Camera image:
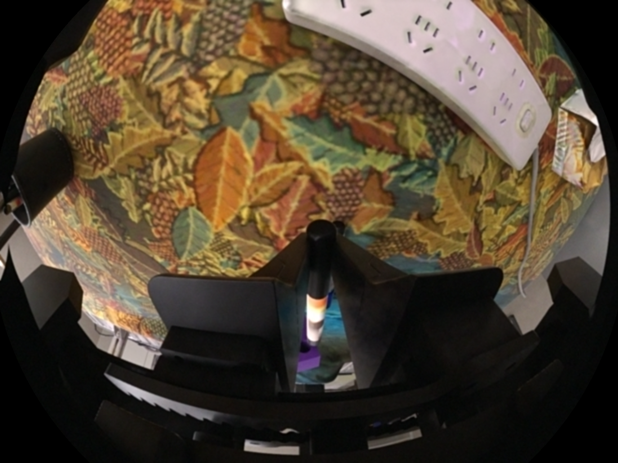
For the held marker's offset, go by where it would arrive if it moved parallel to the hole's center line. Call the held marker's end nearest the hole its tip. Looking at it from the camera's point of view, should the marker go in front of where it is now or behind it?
front

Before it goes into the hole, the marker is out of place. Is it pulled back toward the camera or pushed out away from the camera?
Pushed out

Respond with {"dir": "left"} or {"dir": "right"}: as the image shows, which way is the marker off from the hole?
{"dir": "right"}
